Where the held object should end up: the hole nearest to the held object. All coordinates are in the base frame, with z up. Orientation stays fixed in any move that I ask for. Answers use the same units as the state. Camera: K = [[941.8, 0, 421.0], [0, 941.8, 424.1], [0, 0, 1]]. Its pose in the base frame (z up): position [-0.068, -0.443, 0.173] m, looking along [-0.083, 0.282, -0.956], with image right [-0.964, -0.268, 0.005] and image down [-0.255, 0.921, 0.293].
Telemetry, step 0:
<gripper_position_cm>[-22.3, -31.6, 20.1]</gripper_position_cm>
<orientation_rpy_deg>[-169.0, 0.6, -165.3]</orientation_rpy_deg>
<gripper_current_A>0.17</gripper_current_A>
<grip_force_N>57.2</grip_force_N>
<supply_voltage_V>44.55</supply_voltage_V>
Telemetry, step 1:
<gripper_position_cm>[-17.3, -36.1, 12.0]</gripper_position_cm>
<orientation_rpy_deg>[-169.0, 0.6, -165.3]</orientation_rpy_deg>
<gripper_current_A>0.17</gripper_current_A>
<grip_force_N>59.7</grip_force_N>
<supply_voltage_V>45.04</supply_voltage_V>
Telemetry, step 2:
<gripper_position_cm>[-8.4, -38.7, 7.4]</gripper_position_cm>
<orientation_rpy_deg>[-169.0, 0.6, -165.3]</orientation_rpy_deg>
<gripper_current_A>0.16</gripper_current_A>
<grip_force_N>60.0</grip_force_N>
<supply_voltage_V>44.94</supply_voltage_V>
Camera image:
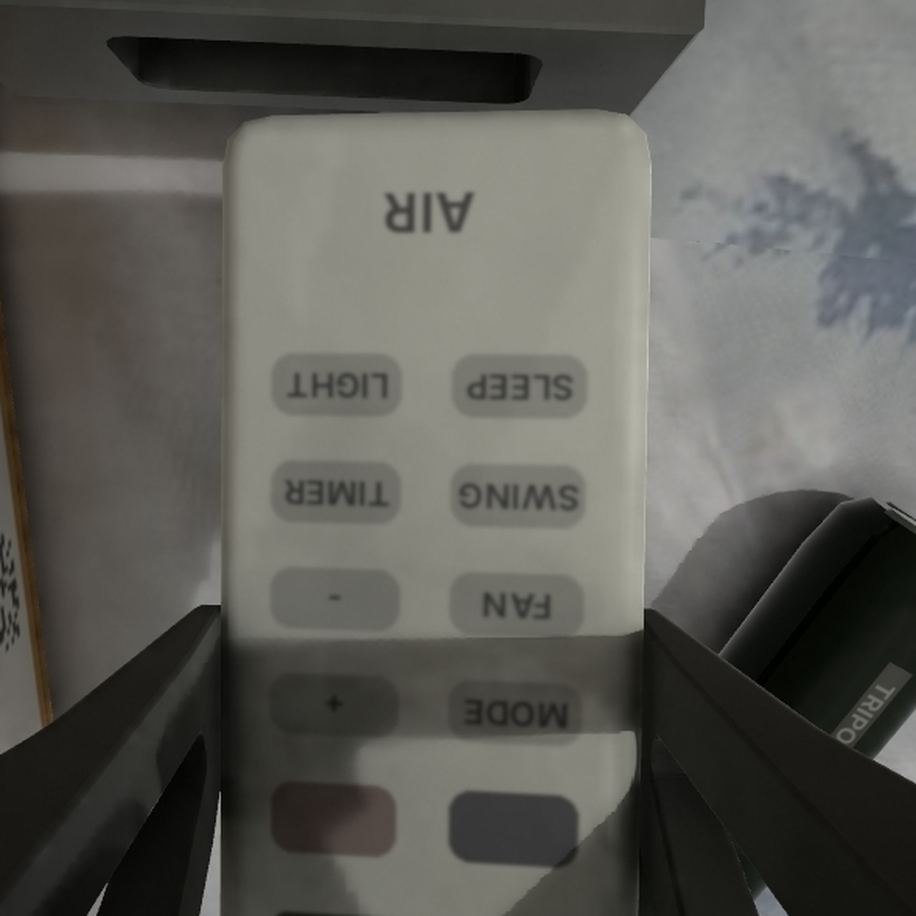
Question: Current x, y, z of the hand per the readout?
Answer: [-8.4, -38.7, 7.4]
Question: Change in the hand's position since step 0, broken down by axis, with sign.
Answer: [13.9, -7.1, -12.7]
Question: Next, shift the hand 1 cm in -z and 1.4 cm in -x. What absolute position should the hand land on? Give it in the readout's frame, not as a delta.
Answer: [-9.8, -38.7, 6.4]
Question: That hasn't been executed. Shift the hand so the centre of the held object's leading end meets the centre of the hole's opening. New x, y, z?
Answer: [-7.0, -39.0, 7.0]
